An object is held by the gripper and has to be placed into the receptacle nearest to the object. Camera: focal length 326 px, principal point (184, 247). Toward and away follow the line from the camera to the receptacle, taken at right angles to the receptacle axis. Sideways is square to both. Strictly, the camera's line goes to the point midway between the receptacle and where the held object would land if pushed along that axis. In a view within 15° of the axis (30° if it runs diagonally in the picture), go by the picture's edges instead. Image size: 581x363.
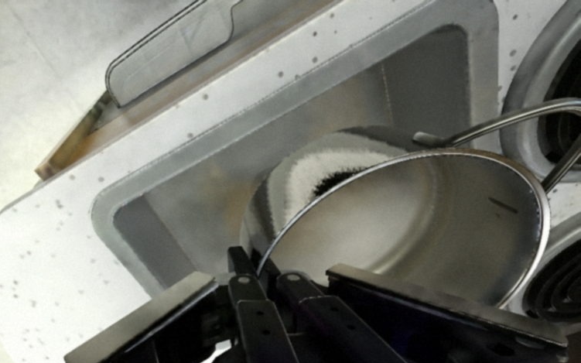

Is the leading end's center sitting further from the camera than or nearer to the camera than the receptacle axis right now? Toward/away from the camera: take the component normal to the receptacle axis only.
nearer
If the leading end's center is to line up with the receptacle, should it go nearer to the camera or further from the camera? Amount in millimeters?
11 mm further
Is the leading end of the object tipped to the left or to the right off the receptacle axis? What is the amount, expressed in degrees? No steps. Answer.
0°
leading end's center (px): (332, 221)
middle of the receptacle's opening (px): (300, 227)
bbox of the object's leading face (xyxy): [248, 135, 422, 286]
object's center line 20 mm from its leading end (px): (347, 239)
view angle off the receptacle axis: 38°
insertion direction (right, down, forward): [-0.06, -0.57, 0.82]
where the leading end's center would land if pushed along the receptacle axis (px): (315, 201)
